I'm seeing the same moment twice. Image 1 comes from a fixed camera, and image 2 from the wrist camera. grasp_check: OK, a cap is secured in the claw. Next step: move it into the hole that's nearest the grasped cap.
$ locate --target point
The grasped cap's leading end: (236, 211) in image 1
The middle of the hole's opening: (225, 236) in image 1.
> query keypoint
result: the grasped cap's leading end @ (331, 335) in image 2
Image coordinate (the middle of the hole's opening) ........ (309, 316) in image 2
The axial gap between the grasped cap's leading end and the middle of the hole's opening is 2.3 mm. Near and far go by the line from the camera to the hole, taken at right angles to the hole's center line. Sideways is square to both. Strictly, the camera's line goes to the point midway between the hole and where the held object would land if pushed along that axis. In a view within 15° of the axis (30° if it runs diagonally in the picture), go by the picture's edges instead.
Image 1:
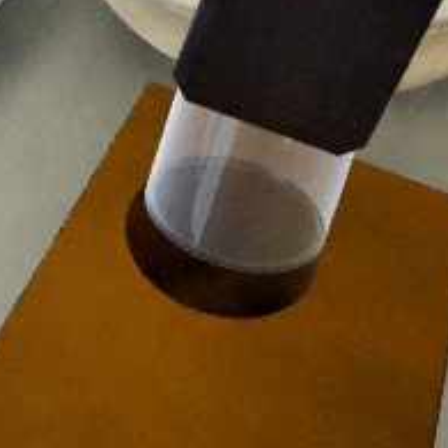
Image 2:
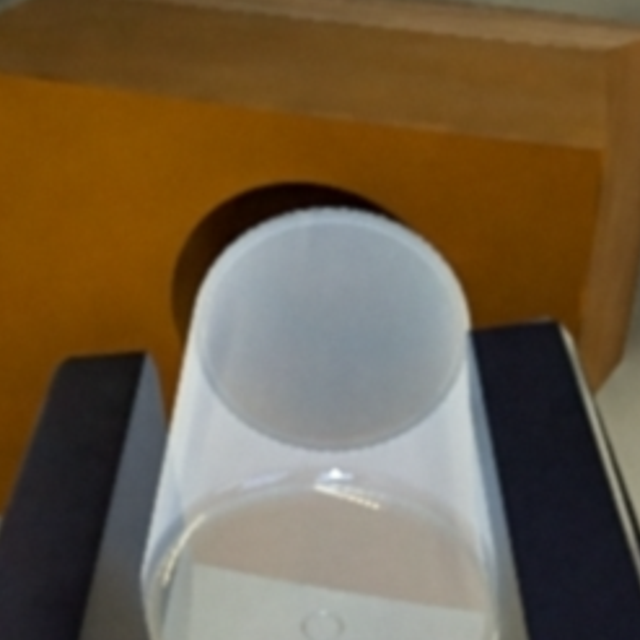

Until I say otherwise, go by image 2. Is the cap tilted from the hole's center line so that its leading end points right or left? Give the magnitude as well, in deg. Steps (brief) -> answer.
Leading end at (331, 335)
30 mm back along its center line: (324, 555)
If it were straight, that would be at (231, 552)
The difference has a component of 84.0 px right
At about 16.15 px/mm, that's 84.0 / 16.15 = 5.2 mm
Its rear end leans asin(5.2 / 30) = 10° that way, so its leading end points left
=> Left, 10°
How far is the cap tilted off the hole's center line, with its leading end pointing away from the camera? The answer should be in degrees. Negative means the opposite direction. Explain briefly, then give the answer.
Leading end at (331, 335)
30 mm back along its center line: (324, 555)
If it were straight, that would be at (231, 552)
The difference has a component of 29.7 px toward the camera
At about 11.95 px/mm, that's 29.7 / 11.95 = 2.5 mm
Its rear end leans asin(2.5 / 30) = 5° that way, so its leading end points away from the camera
=> 5
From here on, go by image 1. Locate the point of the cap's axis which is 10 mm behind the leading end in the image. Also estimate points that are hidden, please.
(258, 145)
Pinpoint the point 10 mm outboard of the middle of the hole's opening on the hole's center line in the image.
(244, 180)
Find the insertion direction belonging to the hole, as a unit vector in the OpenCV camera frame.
[-0.28, 0.75, 0.60]
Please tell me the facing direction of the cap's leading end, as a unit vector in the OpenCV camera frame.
[-0.29, 0.85, 0.43]
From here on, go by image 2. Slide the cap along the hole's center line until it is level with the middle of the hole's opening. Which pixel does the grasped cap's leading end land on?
(336, 323)
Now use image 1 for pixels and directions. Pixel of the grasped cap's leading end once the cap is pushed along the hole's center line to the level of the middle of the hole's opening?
(232, 223)
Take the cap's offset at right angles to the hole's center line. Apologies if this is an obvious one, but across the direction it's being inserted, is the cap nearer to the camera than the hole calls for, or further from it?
further
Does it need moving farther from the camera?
No.
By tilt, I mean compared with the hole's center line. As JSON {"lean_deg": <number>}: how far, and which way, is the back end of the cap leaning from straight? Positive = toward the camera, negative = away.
{"lean_deg": -11}
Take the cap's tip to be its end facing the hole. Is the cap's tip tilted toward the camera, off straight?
Yes.
